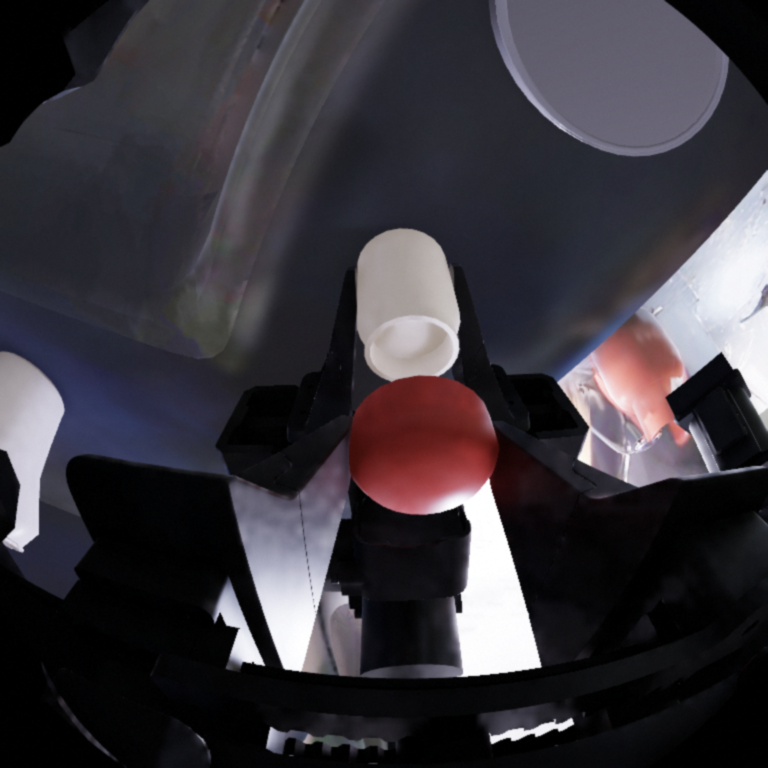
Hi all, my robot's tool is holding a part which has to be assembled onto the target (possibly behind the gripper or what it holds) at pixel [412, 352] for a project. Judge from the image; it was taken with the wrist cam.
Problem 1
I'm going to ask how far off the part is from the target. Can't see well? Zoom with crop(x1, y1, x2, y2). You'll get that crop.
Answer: crop(240, 300, 510, 570)
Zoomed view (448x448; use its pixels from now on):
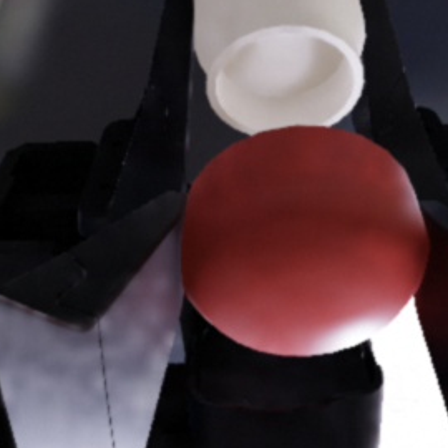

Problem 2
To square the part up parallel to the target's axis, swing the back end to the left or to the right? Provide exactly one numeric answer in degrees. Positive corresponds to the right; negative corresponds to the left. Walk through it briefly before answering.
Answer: Leading end at [300, 223]
10 mm back along its center line: [304, 263]
If it were straight, that would be at [305, 272]
The difference has a component of 0.5 px to the left
At about 5.93 px/mm, that's 0.5 / 5.93 = 0.1 mm
Its back end leans asin(0.1 / 10) = 1° that way, so its leading end points to the right
So: 1

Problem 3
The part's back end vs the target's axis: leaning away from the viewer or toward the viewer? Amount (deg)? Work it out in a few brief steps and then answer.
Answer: If it were straight, the part would be seen about 58° from end-on
It's seen about 42° from end-on
Its back end leans 58 - 42 = 16° toward the viewer, so its leading end points away from the viewer
So: Toward, 16°
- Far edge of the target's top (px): [291, 138]
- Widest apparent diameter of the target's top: 157 px
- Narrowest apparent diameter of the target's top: 111 px
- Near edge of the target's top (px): [278, 25]
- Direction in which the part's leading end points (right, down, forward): [0.02, -0.56, 0.83]
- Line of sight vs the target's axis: 45°
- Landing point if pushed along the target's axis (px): [286, 87]
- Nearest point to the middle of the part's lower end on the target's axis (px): [299, 222]
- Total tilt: 15°
